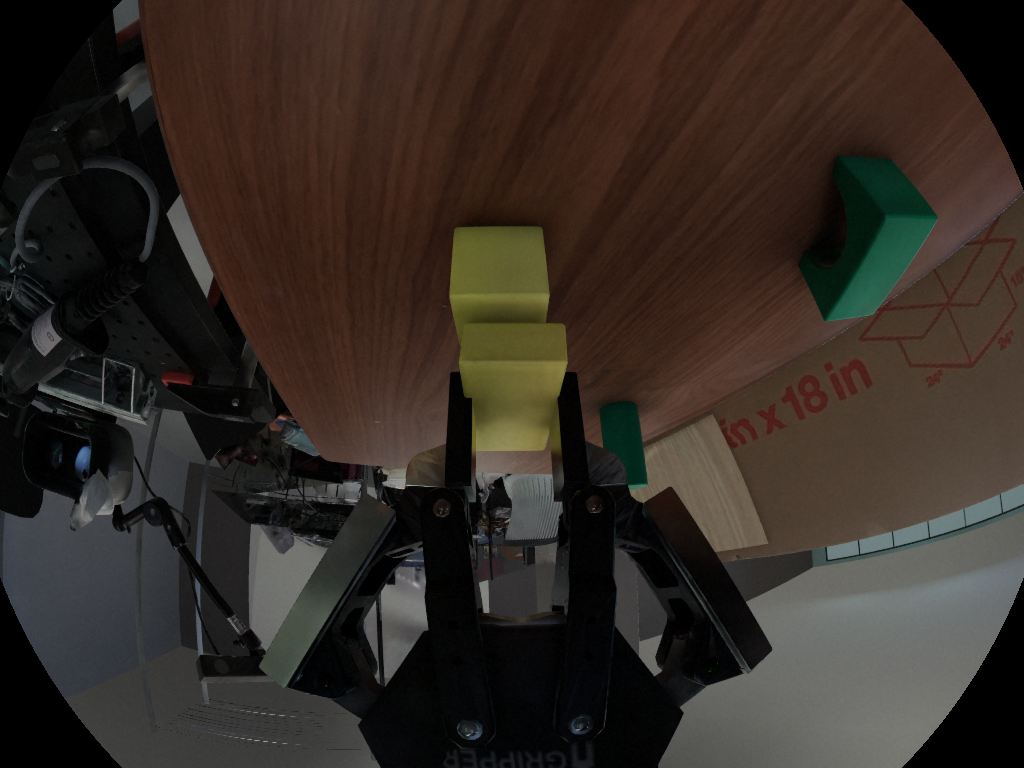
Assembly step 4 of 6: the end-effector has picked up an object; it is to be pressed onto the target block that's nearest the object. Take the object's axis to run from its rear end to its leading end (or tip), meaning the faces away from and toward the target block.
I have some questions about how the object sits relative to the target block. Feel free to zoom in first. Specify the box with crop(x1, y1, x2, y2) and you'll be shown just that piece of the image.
crop(400, 240, 600, 440)
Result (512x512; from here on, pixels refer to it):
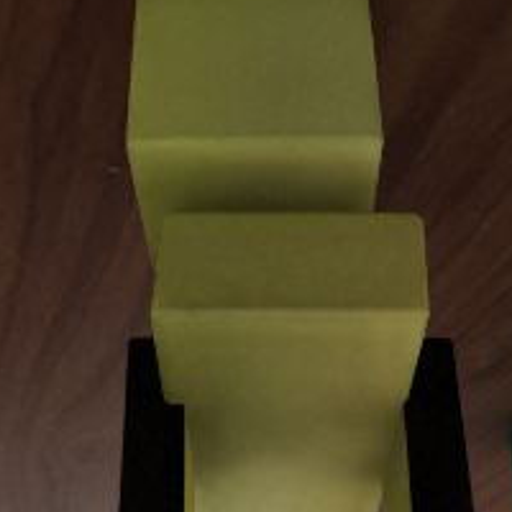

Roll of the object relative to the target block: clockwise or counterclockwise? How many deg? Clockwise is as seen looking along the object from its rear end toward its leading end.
0°

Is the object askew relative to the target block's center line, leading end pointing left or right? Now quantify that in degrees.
right, 1°

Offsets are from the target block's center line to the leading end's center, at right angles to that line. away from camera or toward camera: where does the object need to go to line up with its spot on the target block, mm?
toward camera, 20.6 mm

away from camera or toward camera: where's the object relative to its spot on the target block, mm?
away from camera, 20.6 mm

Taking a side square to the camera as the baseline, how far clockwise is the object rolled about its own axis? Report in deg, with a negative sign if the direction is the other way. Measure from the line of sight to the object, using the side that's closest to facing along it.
+2

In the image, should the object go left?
Yes

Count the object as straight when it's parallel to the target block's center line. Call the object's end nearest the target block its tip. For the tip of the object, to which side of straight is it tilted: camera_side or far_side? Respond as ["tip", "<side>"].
["tip", "far_side"]

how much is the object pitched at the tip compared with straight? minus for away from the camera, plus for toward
-8°
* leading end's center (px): (286, 356)
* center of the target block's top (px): (257, 217)
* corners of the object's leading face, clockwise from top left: (162, 207), (423, 208), (370, 457), (193, 458)
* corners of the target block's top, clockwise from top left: (123, 146), (390, 142), (365, 276), (150, 280)
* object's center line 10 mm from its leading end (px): (288, 421)
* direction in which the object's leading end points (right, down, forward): [-0.02, -0.85, 0.53]
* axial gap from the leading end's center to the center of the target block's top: 9.0 mm
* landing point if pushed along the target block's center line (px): (284, 298)
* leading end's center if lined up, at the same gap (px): (258, 282)
